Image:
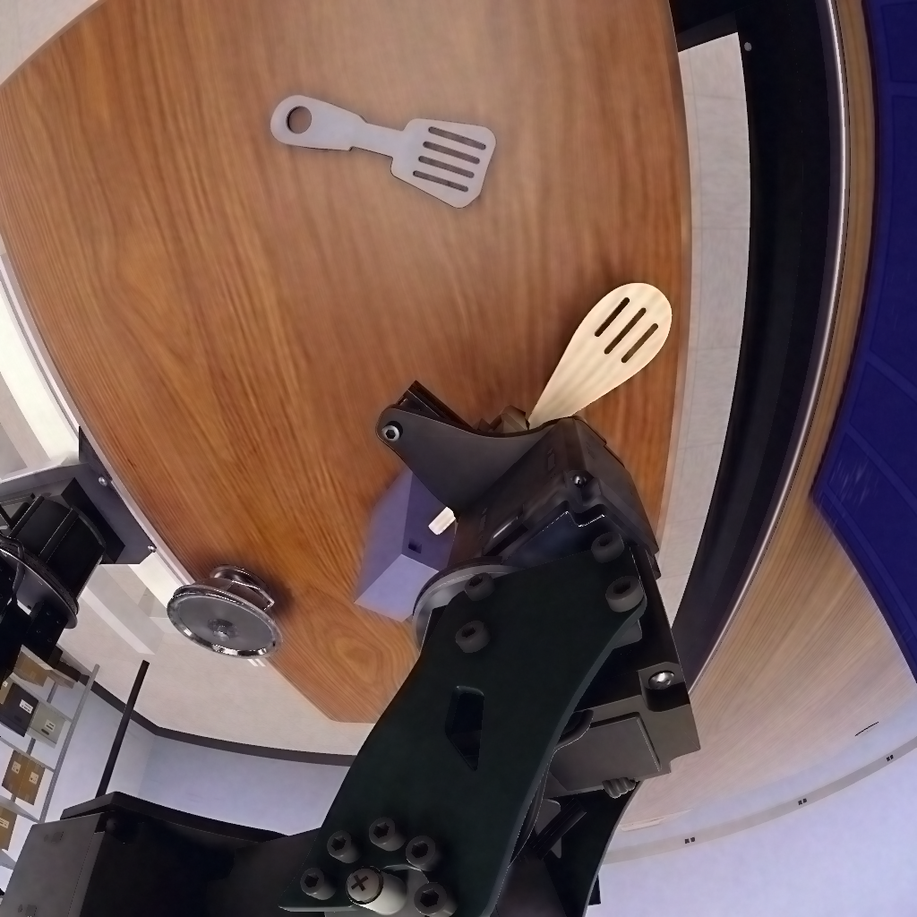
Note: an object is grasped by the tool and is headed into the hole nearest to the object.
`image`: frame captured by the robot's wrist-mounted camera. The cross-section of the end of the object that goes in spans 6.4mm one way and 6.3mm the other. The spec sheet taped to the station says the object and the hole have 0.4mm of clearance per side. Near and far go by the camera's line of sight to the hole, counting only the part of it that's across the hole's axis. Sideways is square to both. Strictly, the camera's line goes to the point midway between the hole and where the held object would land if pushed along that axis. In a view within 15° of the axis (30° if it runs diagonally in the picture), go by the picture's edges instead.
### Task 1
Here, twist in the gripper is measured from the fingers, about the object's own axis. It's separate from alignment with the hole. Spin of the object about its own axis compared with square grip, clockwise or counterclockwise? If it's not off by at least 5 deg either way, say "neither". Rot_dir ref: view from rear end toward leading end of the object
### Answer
clockwise
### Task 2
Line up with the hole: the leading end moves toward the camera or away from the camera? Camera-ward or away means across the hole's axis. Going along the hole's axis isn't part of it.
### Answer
toward
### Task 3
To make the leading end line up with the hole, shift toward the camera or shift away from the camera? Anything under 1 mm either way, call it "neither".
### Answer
toward
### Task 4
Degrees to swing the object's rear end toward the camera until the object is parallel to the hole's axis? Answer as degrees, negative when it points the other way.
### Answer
5
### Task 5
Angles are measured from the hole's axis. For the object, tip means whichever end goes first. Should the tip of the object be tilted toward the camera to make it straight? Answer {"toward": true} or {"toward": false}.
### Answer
{"toward": false}
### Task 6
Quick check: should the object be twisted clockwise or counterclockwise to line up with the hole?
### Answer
counterclockwise
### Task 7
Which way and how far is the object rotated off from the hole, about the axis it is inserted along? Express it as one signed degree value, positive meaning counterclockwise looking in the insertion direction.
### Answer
-34°
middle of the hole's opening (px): [415, 545]
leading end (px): [434, 529]
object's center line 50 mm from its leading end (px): [503, 458]
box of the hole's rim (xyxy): [408, 537, 422, 554]
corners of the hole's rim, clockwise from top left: [409, 537], [422, 543], [420, 554], [408, 548]
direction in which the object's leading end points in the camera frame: [-0.61, 0.68, 0.41]
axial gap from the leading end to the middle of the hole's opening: 9.7 mm
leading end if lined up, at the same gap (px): [426, 534]
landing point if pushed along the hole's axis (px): [423, 540]
